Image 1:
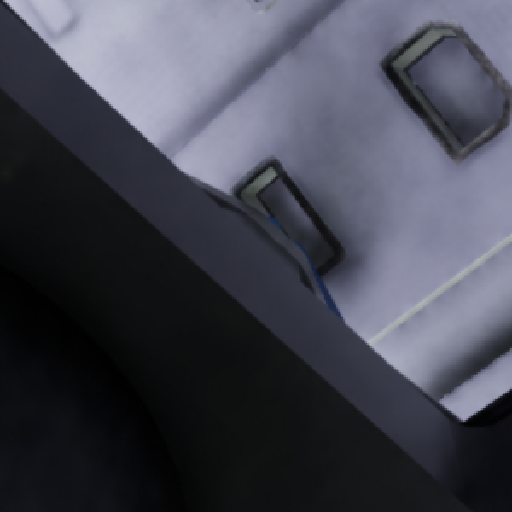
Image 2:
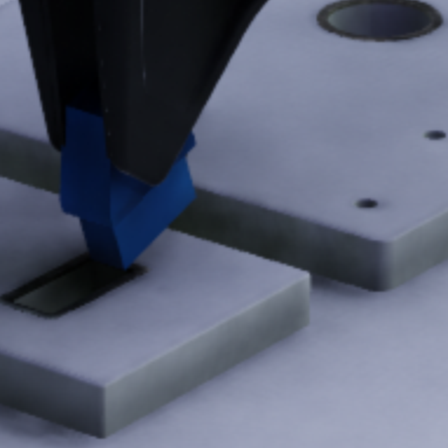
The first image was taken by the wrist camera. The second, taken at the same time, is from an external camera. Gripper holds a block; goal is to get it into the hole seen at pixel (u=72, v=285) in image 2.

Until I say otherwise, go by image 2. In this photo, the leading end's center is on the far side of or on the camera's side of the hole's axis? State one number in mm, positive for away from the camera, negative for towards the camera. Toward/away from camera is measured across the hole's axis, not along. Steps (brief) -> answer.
Image 2: leading end at (143, 227), hole at (72, 285)
Image 1: leading end at (310, 296), hole at (285, 223)
Let g be the gap along the axis, d the offset away from image 2's camera, and s the offset to the right in image 2
s ≈ 10.6 mm
In image 2 it looks 8.5 mm out along the axis: 0.91 g + 0.41 d = 8.5
In image 1 it looks -4.0 mm out along the axis: 0.36 g - 0.9 d + 0.24 s = -4.0
Solving: g = 5.1 mm, d = 9.3 mm
Answer: 9.3

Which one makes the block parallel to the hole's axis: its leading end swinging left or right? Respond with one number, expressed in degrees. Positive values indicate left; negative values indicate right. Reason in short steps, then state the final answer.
Leading end at (143, 227)
10 mm back along its center line: (129, 176)
If it were straight, that would be at (143, 166)
The difference has a component of 14.2 px left
At about 6.76 px/mm, that's 14.2 / 6.76 = 2.1 mm
Its back end leans asin(2.1 / 10) = 12° that way, so its leading end points right
Answer: 12

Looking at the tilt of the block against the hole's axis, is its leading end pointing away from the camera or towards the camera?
away
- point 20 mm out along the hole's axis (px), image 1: (240, 224)
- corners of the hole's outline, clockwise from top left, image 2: (6, 300), (91, 255), (136, 270), (51, 315)
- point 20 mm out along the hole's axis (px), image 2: (71, 161)
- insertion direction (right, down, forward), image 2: [0.02, 0.92, 0.40]
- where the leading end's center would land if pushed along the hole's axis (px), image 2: (143, 258)
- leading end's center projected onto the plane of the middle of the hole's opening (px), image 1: (320, 294)

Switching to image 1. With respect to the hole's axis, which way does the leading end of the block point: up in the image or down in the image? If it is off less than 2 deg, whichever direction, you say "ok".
down

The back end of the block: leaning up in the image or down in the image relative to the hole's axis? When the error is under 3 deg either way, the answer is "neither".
up
